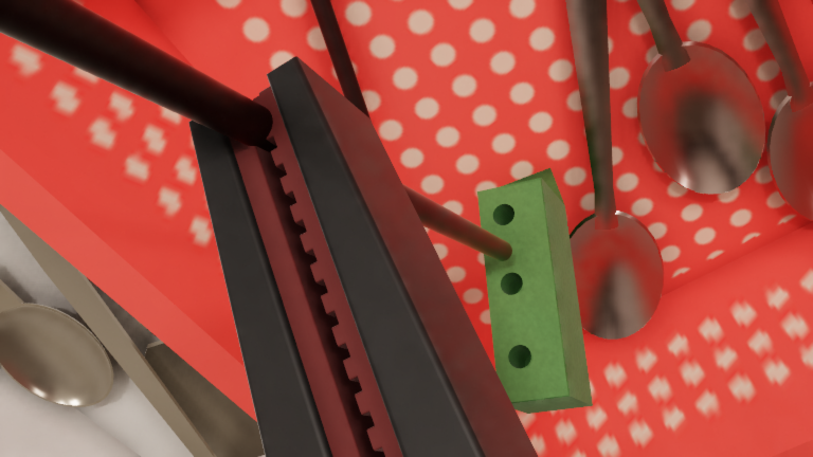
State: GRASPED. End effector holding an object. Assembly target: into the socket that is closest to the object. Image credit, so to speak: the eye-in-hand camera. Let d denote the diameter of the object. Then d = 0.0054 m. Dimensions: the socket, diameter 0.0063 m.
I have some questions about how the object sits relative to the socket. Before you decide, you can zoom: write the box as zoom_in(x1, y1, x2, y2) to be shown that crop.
zoom_in(460, 210, 570, 320)
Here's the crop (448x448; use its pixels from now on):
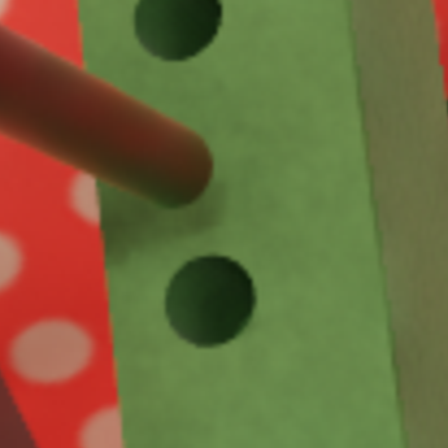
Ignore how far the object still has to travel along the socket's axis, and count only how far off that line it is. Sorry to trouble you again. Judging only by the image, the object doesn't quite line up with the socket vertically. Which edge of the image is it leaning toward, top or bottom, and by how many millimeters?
Top, 5.5 mm
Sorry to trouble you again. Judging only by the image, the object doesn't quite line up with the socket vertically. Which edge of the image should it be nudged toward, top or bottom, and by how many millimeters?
Bottom, 5.5 mm
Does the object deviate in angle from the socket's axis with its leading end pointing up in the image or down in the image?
Up
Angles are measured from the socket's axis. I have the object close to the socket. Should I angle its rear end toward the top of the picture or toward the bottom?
Top
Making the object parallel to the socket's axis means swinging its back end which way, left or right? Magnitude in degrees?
Left, 3°
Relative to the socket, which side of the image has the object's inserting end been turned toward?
Left
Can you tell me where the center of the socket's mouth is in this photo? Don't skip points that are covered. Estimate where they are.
(209, 300)
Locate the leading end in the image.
(172, 167)
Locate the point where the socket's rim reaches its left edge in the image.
(164, 305)
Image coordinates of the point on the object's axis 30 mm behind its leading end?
(40, 100)
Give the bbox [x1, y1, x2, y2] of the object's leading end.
[131, 125, 213, 209]
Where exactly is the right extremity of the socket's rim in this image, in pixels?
(255, 296)
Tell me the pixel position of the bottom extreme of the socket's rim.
(211, 347)
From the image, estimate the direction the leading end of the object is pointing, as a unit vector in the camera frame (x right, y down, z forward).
[0.35, 0.15, 0.93]
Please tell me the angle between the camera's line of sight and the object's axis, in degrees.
16°
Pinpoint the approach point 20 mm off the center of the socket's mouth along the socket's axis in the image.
(112, 231)
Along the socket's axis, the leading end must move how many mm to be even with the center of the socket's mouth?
13.7 mm
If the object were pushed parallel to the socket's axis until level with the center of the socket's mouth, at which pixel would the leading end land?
(236, 218)
